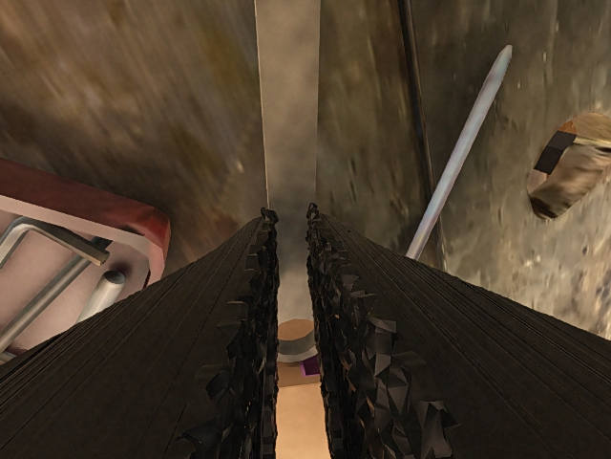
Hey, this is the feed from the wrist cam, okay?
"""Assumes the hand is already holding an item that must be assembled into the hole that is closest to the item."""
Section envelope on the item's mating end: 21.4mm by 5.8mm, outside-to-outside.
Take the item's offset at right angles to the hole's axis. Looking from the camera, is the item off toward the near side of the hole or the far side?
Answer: Near side
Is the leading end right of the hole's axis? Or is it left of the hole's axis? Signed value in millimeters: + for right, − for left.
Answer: -14.6
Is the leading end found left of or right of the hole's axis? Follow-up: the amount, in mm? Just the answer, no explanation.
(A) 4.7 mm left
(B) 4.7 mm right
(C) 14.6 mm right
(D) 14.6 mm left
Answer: D
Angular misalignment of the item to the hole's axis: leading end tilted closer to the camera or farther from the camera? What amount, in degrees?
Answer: Farther, 5°
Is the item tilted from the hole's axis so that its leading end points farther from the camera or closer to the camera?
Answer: Farther
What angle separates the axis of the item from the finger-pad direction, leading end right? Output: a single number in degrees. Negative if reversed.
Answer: -1
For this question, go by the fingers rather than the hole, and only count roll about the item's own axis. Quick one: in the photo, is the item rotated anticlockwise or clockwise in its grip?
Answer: It's rotated anticlockwise in its grip.
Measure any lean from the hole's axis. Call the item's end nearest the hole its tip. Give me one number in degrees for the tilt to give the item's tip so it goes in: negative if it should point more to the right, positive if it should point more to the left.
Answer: +3°
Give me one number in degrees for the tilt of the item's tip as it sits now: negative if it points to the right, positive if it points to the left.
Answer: -3°
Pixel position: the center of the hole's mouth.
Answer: [339, 361]
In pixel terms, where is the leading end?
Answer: [294, 353]
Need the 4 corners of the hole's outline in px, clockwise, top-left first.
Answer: [301, 355], [369, 348], [378, 367], [305, 375]
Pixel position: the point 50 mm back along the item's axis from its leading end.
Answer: [291, 215]
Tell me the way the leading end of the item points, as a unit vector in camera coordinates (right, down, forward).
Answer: [-0.01, 0.85, 0.52]
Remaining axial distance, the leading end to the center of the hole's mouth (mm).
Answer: 2.7 mm
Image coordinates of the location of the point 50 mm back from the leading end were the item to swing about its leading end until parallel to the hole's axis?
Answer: [303, 208]
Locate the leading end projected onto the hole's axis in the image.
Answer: [340, 355]
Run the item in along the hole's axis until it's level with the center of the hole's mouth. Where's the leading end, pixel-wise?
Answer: [293, 360]
